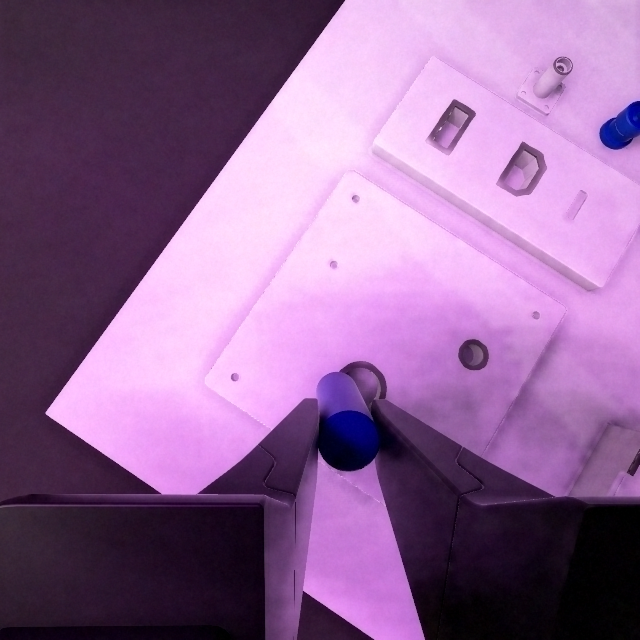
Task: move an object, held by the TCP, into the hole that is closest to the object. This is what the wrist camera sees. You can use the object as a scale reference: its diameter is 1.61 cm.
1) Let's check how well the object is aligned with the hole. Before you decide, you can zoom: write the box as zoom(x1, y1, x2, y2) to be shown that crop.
zoom(230, 320, 400, 490)
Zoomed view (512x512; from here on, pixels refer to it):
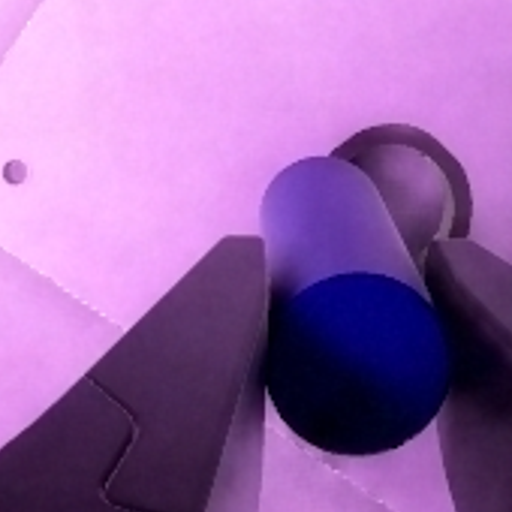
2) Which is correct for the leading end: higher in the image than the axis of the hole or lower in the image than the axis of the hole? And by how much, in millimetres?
0.5 mm lower
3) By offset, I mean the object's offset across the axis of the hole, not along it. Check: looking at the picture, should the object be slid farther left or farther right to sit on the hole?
Farther right
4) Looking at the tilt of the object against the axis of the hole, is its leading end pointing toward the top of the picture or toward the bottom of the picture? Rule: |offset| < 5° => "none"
Up
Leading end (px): (321, 216)
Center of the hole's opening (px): (392, 208)
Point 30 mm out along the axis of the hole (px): (429, 233)
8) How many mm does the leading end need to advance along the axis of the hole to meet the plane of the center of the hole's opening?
Hard to tell from nearly end-on: probably 0 to 9 mm. A look from the side would help.
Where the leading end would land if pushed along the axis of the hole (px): (317, 212)
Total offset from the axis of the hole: 10.1 mm
